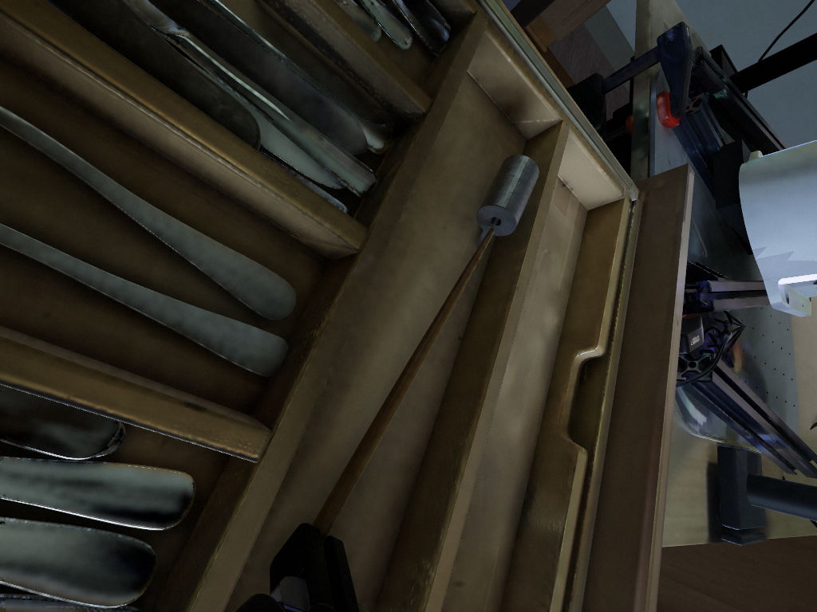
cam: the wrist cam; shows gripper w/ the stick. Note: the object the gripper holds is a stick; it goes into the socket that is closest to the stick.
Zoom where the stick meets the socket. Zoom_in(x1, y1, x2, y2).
zoom_in(430, 180, 530, 280)
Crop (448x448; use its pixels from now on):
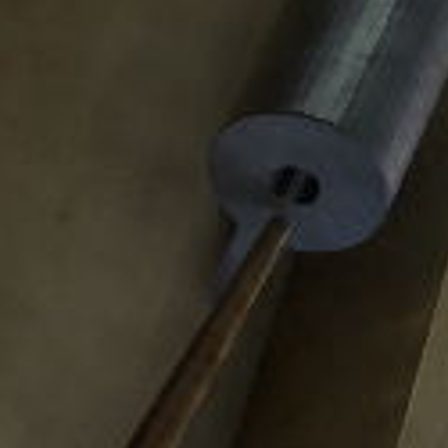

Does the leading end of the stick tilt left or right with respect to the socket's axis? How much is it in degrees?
Right, 3 degrees

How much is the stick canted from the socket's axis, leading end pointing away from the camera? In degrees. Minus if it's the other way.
1

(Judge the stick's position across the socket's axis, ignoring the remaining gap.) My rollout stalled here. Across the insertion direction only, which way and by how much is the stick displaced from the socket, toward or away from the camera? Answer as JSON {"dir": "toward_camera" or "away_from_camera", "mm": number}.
{"dir": "away_from_camera", "mm": 4}

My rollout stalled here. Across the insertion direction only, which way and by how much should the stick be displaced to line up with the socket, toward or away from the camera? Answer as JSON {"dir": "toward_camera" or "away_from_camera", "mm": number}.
{"dir": "toward_camera", "mm": 4}

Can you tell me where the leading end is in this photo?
(280, 220)

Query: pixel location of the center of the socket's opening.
(294, 185)

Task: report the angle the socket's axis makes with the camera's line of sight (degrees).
48 degrees

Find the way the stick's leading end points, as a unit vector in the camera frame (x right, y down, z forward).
[0.48, -0.77, 0.42]

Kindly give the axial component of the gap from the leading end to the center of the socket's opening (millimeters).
3 mm
